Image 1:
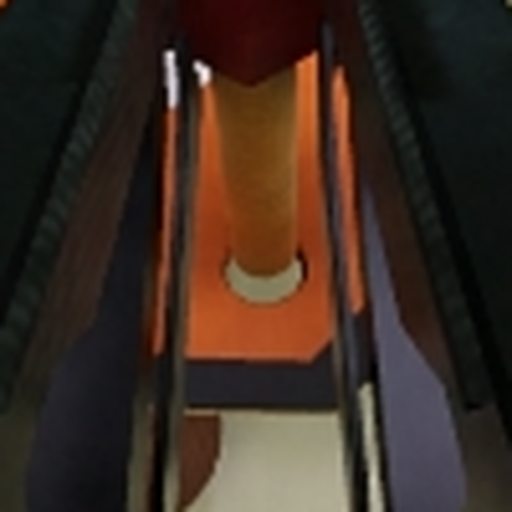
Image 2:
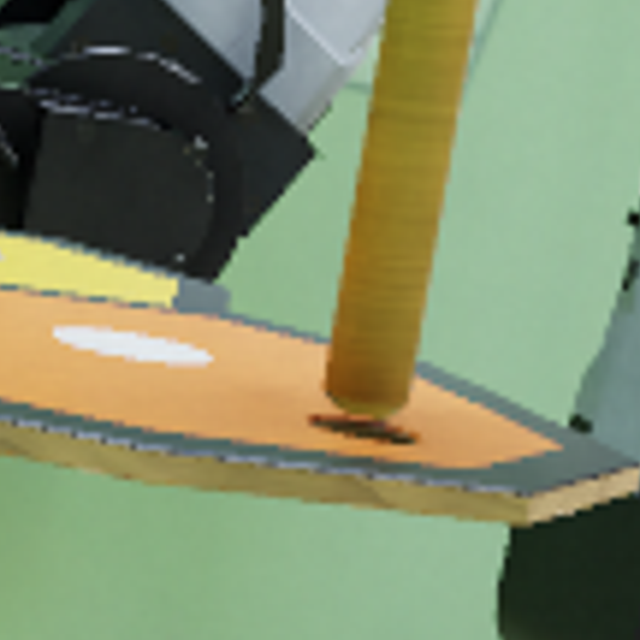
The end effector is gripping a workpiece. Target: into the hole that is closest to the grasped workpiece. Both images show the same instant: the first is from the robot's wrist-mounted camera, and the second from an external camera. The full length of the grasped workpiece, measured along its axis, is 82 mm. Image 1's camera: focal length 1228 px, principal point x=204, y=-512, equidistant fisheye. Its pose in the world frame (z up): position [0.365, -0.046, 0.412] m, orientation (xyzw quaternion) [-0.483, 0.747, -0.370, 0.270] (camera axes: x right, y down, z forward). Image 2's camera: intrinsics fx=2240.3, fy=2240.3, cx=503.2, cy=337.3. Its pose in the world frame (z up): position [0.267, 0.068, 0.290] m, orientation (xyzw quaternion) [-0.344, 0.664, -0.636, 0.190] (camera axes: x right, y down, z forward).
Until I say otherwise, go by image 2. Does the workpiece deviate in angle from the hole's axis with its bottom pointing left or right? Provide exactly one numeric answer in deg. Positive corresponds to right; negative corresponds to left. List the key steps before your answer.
Bottom at x=362, y=412
30 mm back along its center line: x=419, y=80
If it were straight, that would be at x=423, y=81
The difference has a component of 4.4 px left
At about 11.37 px/mm, that's 4.4 / 11.37 = 0.4 mm
Its tail end leans asin(0.4 / 30) = 1° that way, so its bottom points right
Final answer: 1
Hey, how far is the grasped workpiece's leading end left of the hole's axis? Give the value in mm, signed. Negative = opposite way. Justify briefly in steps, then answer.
Bottom at x=362, y=412, hole at x=364, y=430
Gap along the axis ≈ 1.3 mm
Pushed straight in, it lands at x=360, y=426
Its miss has a component of 4.9 px left
Scale that way ≈ 11.2 px/mm
Offset = 4.9 / 11.2 = 0.4 mm
Final answer: 0.4
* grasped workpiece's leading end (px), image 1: x=264, y=253
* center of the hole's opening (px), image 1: x=263, y=268
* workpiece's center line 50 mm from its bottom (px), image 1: x=254, y=83
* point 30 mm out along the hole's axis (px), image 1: x=262, y=184
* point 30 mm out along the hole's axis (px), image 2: x=425, y=97
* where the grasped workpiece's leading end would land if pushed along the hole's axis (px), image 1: x=264, y=256
